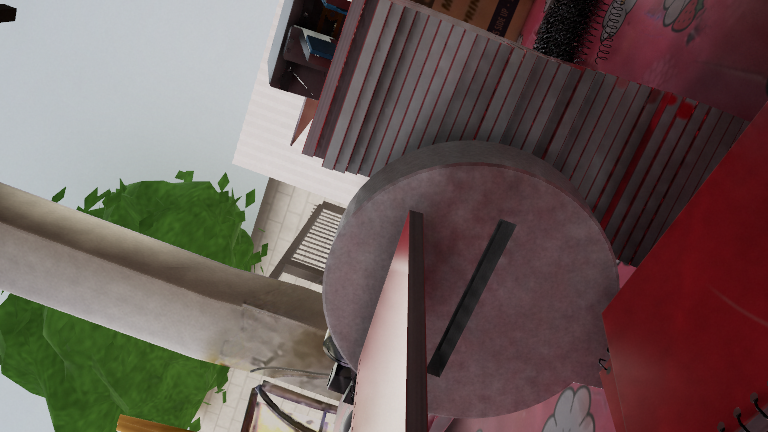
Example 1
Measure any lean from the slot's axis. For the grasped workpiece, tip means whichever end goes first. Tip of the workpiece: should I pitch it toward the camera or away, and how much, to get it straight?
Away, 6°
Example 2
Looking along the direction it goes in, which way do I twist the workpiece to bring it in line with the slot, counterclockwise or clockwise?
Twist it 5° clockwise.
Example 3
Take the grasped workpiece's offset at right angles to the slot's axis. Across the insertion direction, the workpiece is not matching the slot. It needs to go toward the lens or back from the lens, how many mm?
Back from the lens, 8.2 mm.
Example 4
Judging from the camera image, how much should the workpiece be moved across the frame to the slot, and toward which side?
33.4 mm toward the right
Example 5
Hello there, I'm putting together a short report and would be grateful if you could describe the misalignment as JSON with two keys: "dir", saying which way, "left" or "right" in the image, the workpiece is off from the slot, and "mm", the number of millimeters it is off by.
{"dir": "left", "mm": 33.4}
